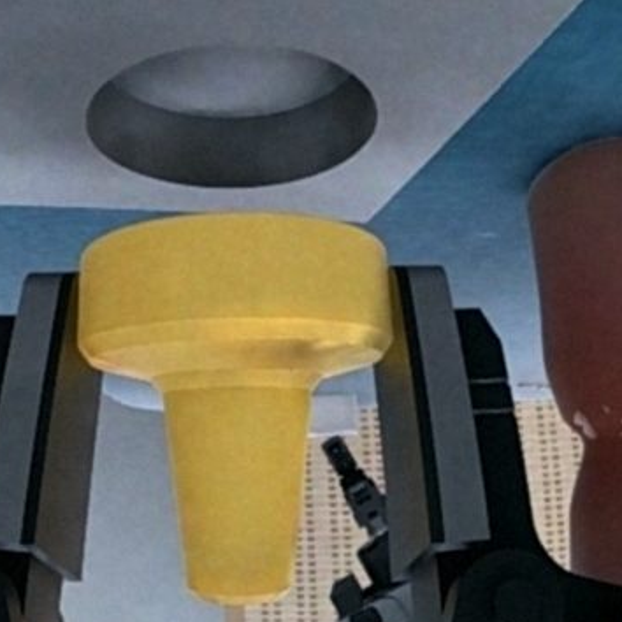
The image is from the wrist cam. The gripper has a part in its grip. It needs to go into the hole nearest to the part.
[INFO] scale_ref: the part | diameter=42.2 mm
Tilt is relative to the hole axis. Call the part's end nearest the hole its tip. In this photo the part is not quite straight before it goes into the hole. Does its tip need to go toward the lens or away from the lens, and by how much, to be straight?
Away from the lens, 3°
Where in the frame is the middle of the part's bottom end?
[234, 259]
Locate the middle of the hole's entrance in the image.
[232, 129]
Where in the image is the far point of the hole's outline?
[233, 188]
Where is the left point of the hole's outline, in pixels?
[87, 134]
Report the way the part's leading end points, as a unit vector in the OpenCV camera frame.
[-0.01, -0.98, 0.19]
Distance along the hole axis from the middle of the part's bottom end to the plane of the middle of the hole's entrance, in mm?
20.3 mm
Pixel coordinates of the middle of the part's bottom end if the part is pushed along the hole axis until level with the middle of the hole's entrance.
[231, 129]
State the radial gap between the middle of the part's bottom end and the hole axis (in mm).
0.3
